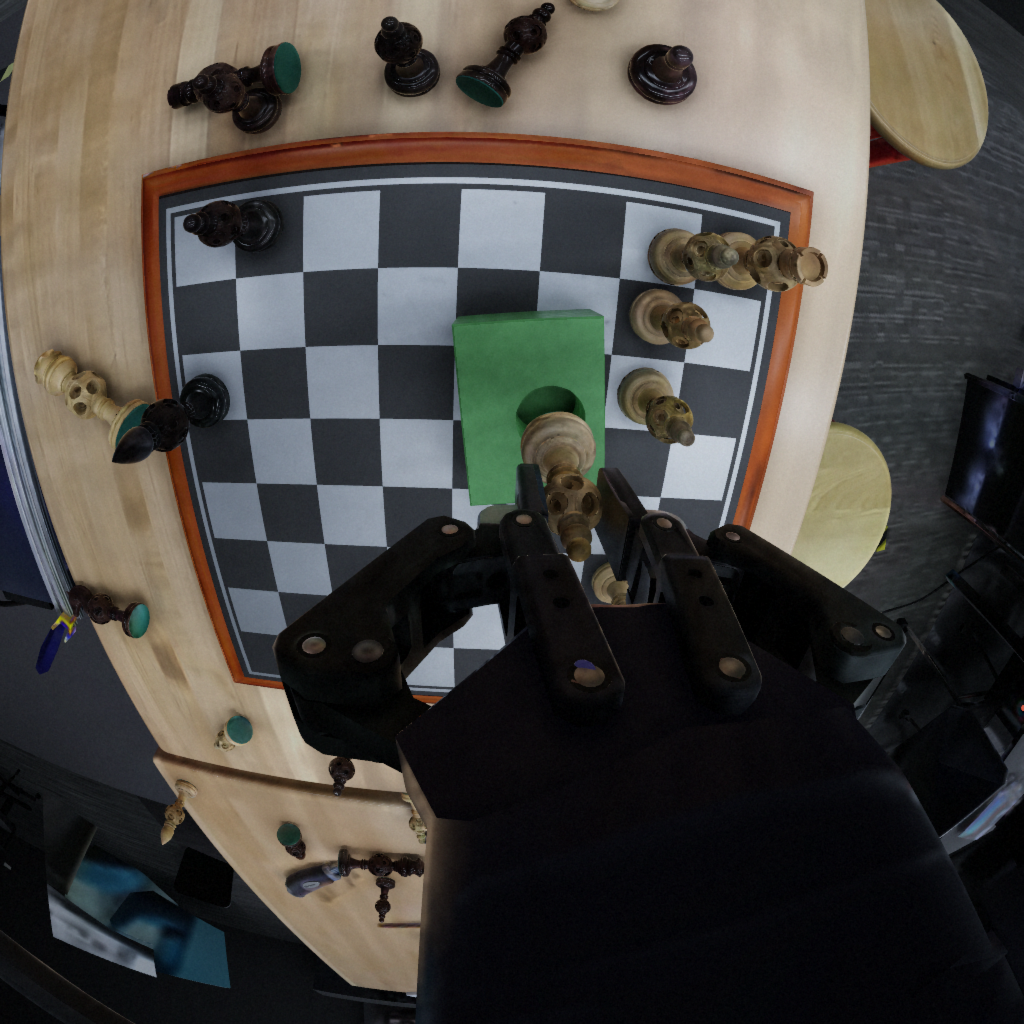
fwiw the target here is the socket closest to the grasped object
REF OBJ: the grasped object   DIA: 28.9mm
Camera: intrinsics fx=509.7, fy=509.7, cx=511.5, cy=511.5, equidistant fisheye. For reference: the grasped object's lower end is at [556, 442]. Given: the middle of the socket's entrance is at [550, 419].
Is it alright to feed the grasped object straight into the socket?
No. Tilt the grasped object's back end 3 degrees right and 8 degrees towards the camera, pivoting on its leading end. Then slide it straight in.
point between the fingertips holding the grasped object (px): [566, 490]
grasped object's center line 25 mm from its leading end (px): [563, 476]
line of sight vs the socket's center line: 18 degrees
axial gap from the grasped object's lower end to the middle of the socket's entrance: 30.7 mm
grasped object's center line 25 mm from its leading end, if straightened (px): [564, 467]
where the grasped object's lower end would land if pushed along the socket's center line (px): [549, 419]
